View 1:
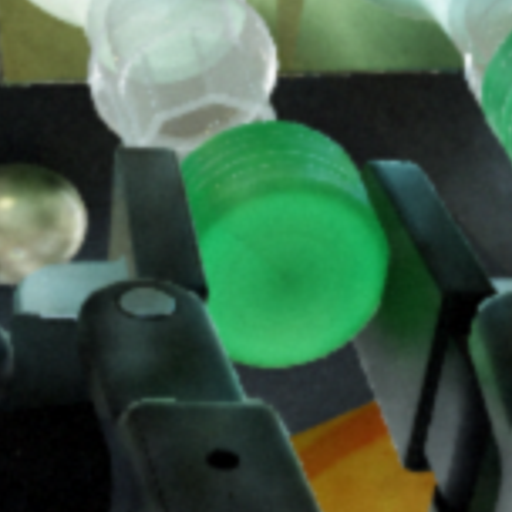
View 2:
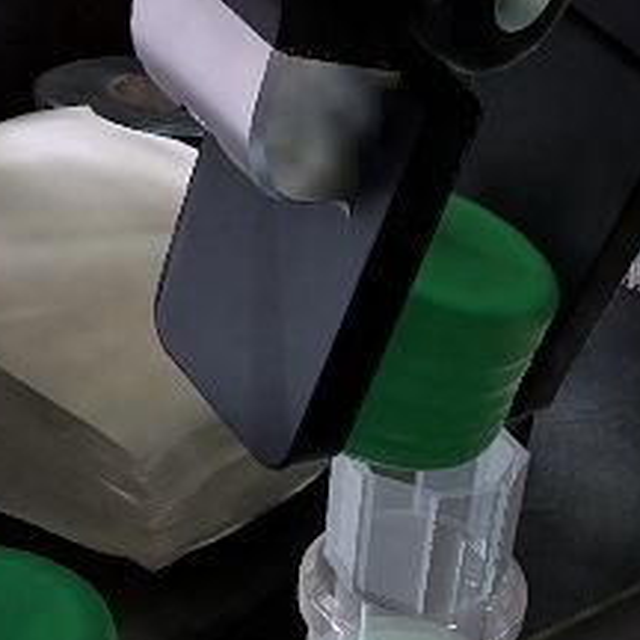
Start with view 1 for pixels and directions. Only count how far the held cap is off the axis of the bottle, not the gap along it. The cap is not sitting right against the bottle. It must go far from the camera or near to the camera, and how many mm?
Near to the camera, by 5 mm.
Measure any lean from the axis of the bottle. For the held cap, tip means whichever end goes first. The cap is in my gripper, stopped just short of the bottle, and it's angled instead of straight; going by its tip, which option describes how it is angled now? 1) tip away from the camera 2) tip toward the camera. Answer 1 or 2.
1
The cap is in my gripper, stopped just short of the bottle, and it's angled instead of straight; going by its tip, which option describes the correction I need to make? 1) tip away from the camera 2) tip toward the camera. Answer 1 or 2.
2
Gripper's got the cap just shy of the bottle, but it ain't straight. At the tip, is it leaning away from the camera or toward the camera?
Away
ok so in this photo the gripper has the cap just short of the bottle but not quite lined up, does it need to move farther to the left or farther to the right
farther to the left
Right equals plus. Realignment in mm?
-4 mm
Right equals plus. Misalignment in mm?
4 mm
